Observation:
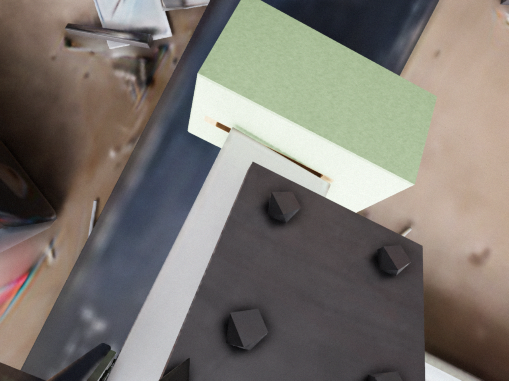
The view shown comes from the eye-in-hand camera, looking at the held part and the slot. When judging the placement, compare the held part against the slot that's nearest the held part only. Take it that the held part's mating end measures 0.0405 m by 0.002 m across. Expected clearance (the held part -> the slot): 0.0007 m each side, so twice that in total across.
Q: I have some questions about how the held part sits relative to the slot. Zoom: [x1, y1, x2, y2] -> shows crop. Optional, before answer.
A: [180, 40, 400, 260]
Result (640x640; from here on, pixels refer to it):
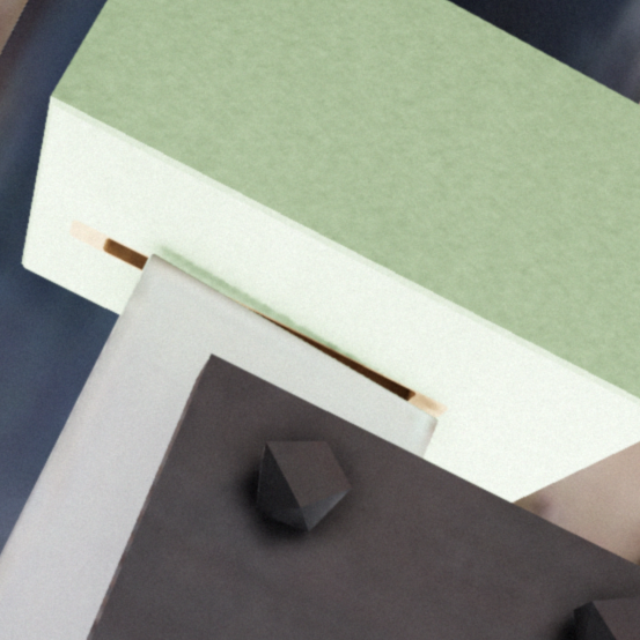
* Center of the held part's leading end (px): (300, 334)
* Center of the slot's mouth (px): (260, 321)
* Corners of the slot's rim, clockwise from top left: (106, 236), (417, 393), (406, 402), (102, 250)
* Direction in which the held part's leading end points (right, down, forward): [0.40, -0.89, 0.23]

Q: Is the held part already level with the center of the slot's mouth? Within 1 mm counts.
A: Yes
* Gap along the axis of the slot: 0.8 mm
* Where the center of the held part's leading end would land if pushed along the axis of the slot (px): (302, 329)

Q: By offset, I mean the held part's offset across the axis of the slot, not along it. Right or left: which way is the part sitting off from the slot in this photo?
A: right

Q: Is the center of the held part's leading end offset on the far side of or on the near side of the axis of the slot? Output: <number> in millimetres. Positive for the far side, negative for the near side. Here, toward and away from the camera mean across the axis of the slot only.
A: -2.4

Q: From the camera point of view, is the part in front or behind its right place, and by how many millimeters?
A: In front, 2.4 mm

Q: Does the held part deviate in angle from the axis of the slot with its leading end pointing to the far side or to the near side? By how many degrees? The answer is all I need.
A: 9 degrees to the near side

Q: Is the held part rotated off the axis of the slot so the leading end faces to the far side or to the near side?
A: Near side

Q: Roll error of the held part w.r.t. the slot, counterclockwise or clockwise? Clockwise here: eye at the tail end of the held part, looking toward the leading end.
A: Clockwise
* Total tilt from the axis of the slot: 9 degrees
